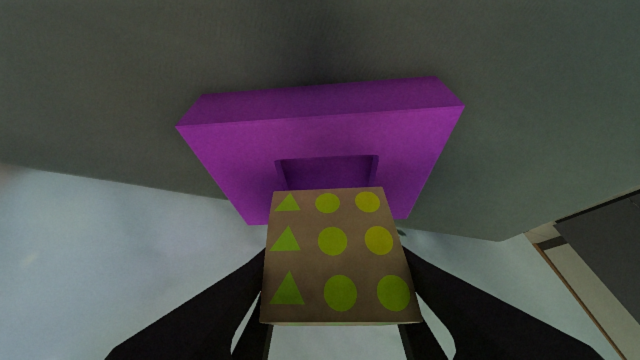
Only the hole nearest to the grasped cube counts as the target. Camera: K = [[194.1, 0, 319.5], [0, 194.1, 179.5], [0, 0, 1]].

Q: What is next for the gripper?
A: Swing the grasped cube's rear end 3 degrees toward the camera, pivoting on its leading end. Then slide it straight in.
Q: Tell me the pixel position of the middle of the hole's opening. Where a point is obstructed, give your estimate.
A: x=327, y=190
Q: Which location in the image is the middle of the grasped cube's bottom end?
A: x=329, y=214
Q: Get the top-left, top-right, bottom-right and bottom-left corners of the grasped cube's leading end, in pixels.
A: x=273, y=190, x=383, y=185, x=369, y=231, x=292, y=233
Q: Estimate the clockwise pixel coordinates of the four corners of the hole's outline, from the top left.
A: x=272, y=159, x=380, y=153, x=368, y=211, x=291, y=215
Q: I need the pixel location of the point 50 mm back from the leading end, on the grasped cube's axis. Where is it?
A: x=332, y=309
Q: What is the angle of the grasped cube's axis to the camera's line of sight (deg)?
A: 62 degrees
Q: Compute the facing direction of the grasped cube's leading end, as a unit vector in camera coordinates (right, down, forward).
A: [0.00, -0.79, 0.61]
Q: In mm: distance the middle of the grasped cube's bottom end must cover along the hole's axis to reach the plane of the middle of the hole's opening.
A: 20 mm
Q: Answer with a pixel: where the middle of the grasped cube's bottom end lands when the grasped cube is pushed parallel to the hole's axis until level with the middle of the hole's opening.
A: x=328, y=189
